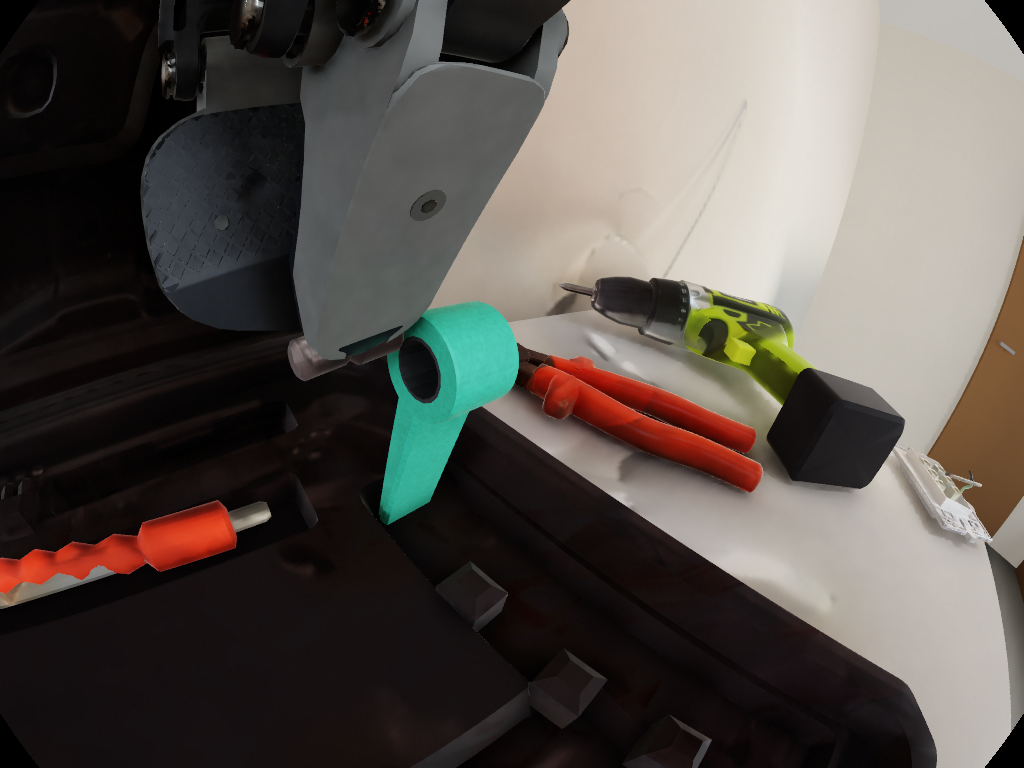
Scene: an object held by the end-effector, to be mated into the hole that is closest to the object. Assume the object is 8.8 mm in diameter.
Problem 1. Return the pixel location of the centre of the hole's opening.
(418, 370)
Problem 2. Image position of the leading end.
(393, 326)
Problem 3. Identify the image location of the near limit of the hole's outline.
(436, 367)
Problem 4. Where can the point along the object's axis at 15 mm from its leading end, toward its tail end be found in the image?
(321, 352)
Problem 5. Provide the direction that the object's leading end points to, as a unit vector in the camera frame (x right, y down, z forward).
[0.66, -0.35, 0.67]
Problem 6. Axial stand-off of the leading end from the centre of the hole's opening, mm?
1 mm
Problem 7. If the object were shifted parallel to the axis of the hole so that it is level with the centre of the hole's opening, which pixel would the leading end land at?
(396, 326)
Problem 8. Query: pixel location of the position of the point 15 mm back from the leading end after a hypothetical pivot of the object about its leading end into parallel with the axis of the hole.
(320, 344)
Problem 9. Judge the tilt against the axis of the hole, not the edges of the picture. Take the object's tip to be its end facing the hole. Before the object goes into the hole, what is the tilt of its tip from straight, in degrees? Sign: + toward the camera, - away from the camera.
+3°
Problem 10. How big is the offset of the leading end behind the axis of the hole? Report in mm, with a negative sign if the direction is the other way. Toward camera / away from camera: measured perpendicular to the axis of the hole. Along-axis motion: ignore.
3
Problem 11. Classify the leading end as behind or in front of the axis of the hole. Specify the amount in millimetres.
3 mm behind
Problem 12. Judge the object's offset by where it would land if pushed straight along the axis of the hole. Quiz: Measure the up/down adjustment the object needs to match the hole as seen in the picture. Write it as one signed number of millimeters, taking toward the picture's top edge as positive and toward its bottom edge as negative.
-9 mm
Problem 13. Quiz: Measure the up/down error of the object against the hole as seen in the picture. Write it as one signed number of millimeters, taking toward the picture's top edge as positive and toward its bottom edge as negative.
+9 mm
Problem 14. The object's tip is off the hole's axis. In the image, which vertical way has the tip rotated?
Up
